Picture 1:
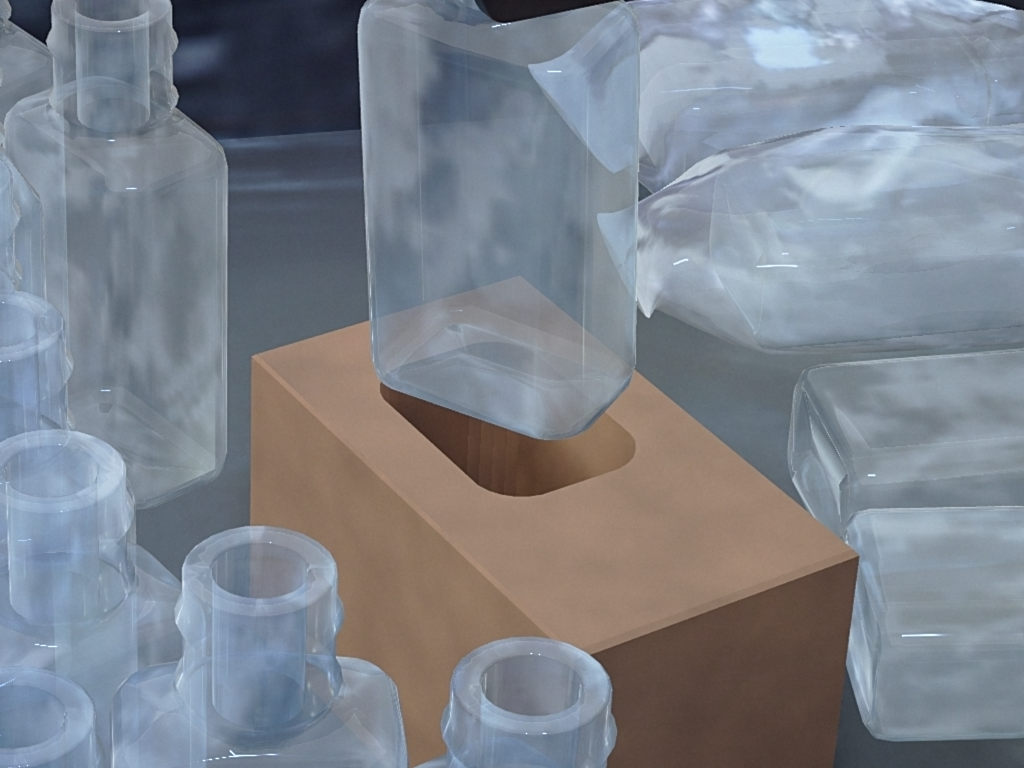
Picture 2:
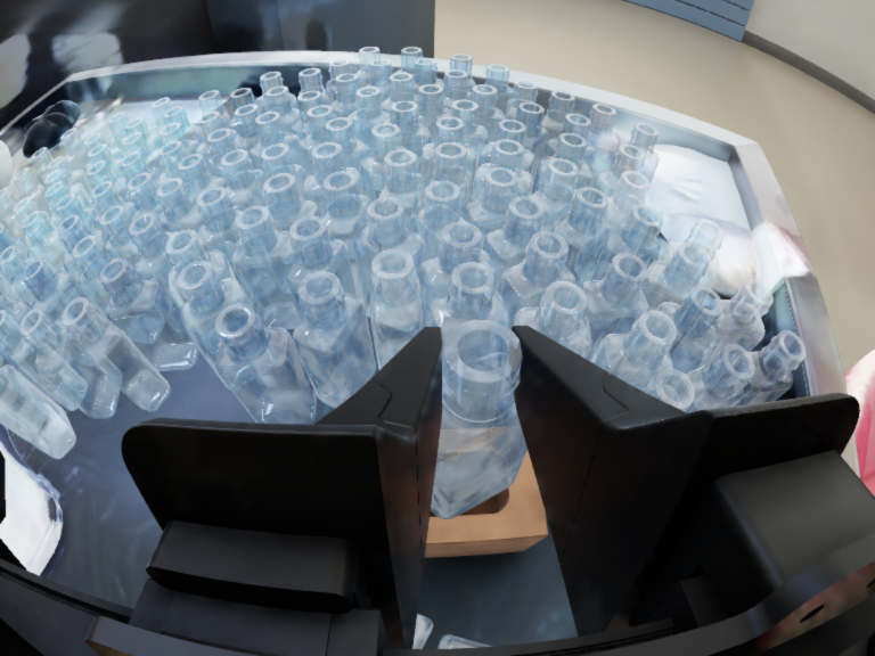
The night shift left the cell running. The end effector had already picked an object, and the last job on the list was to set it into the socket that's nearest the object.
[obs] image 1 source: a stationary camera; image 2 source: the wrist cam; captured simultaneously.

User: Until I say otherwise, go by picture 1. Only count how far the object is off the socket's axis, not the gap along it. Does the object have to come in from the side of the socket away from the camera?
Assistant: Yes

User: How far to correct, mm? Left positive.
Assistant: -0.8 mm

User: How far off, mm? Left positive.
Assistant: 0.8 mm

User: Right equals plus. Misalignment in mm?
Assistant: -0.8 mm

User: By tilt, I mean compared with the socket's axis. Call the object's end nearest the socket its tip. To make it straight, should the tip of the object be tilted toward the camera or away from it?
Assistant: The tip should be tilted 4° toward the camera.

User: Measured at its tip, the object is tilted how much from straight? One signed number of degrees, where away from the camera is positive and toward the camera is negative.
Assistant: +4°

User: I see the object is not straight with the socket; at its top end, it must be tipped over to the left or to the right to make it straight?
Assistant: It must be tipped to the right.

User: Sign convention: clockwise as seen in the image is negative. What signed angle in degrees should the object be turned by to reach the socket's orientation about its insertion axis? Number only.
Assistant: -26

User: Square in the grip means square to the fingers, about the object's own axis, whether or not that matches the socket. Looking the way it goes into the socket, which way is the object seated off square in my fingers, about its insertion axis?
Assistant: Counterclockwise

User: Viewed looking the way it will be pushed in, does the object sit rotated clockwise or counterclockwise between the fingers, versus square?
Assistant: counterclockwise
